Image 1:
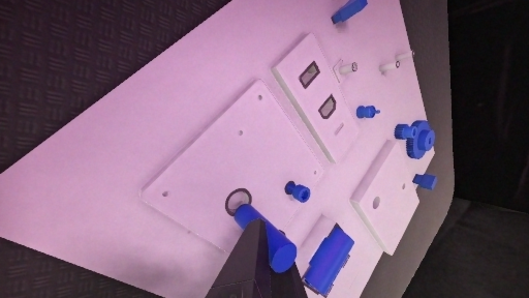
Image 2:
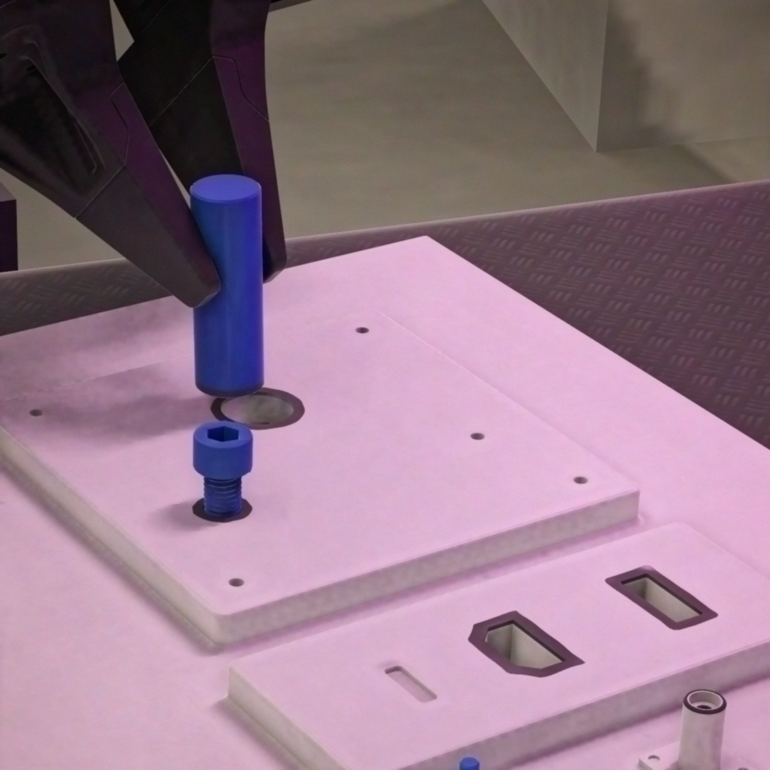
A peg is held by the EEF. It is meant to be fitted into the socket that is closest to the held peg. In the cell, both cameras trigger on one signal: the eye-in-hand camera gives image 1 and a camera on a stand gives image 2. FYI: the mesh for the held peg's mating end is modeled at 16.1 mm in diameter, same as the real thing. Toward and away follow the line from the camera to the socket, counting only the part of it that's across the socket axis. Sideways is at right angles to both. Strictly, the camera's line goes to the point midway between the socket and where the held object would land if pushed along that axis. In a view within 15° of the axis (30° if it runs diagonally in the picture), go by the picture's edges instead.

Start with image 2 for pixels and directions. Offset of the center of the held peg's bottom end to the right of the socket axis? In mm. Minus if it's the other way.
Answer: -6.5

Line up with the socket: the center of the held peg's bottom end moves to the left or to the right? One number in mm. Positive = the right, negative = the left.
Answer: +6.5

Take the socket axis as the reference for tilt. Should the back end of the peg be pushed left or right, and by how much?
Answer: Right, 2°

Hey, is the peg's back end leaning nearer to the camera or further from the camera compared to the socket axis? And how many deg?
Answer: 0 degrees
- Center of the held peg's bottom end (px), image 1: (243,213)
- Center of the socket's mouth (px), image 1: (238,202)
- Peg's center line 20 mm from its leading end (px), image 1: (257,227)
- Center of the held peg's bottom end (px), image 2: (229,383)
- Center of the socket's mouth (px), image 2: (257,408)
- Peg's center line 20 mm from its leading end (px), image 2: (228,306)
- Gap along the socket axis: 6.2 mm
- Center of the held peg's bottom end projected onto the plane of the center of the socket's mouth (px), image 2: (229,407)
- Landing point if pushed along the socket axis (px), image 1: (240,210)

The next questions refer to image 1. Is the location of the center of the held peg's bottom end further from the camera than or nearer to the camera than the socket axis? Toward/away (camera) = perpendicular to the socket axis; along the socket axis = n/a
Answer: Further

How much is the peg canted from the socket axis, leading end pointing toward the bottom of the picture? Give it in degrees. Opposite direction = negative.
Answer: -1
